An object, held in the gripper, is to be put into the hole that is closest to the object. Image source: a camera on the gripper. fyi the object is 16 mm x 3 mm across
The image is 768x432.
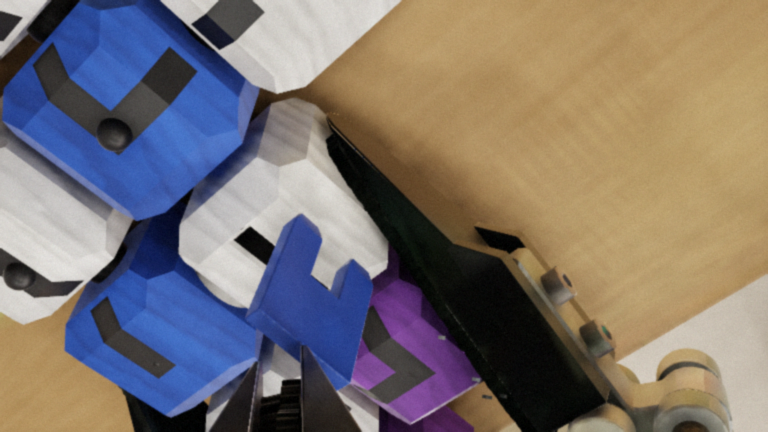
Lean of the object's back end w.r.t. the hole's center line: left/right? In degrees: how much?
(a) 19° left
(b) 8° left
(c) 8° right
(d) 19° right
b
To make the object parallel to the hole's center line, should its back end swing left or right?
right
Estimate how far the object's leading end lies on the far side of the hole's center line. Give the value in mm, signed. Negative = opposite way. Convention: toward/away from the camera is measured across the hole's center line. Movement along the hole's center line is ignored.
-8
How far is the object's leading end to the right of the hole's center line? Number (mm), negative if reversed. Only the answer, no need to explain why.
+7
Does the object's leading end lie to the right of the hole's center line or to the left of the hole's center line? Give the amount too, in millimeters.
7 mm right
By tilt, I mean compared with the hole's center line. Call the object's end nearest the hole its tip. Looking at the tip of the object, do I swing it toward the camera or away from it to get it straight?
Away
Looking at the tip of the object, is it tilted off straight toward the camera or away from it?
Toward
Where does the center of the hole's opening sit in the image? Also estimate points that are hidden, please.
[281, 266]
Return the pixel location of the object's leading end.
[333, 244]
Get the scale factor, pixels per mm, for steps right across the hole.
6.4
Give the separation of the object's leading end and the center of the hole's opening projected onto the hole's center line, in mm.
4
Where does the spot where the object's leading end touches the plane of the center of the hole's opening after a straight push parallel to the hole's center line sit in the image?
[334, 230]
